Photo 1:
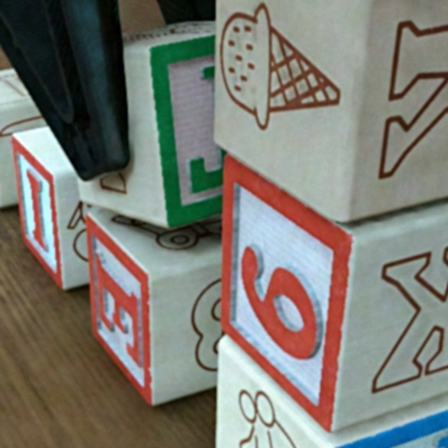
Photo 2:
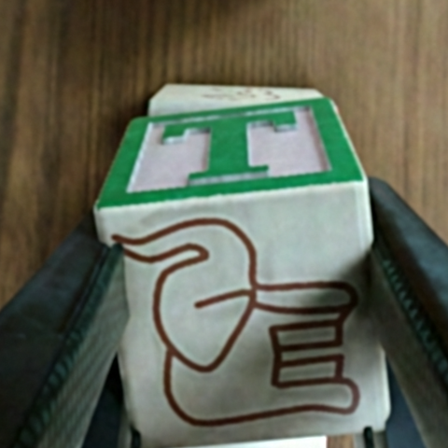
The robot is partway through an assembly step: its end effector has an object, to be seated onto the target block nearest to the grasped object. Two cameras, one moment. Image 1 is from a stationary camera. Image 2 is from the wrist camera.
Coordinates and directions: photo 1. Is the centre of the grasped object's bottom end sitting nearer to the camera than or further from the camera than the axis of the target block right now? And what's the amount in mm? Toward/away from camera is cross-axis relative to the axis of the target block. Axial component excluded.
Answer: nearer, 0.8 mm
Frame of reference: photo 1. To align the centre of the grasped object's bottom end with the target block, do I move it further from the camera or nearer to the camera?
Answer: further
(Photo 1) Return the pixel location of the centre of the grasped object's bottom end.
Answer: (186, 198)
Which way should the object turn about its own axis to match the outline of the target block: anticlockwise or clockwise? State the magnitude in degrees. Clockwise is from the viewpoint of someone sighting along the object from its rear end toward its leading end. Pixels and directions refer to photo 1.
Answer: clockwise, 9 degrees
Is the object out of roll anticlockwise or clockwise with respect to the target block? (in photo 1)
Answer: anticlockwise
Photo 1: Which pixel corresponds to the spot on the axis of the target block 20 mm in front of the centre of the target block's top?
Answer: (184, 121)
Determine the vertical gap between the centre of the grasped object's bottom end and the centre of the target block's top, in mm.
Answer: 5.4 mm
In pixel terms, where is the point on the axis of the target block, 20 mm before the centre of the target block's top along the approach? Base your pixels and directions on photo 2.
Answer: (242, 236)
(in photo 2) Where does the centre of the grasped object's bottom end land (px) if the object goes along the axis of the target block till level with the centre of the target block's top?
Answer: (241, 193)
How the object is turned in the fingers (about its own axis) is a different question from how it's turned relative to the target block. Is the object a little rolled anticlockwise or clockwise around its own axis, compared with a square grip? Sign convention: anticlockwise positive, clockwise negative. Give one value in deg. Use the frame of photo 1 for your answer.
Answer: 6
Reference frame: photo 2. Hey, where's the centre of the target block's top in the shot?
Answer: (240, 199)
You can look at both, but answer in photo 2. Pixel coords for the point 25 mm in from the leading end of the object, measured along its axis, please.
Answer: (244, 298)
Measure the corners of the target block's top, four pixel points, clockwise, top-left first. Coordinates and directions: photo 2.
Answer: (146, 100), (340, 106), (335, 299), (140, 291)
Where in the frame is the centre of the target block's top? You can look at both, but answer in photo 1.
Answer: (185, 222)
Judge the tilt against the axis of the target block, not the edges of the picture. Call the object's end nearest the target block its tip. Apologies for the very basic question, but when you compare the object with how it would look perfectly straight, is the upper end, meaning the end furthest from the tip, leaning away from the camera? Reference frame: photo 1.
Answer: Yes
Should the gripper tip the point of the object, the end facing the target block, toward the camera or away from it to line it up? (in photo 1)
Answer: Away from it
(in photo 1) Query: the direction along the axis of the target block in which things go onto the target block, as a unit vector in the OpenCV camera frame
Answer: [0.05, 0.83, 0.55]
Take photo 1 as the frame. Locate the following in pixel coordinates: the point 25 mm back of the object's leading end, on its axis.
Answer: (173, 60)
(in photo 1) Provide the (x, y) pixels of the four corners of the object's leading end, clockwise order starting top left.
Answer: (79, 205), (201, 171), (300, 191), (167, 231)
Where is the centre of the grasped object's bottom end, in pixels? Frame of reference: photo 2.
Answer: (241, 202)
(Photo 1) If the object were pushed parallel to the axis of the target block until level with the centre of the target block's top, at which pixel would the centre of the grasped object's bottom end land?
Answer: (186, 224)
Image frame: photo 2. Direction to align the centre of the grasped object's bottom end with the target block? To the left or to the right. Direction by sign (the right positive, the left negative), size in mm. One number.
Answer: -0.2
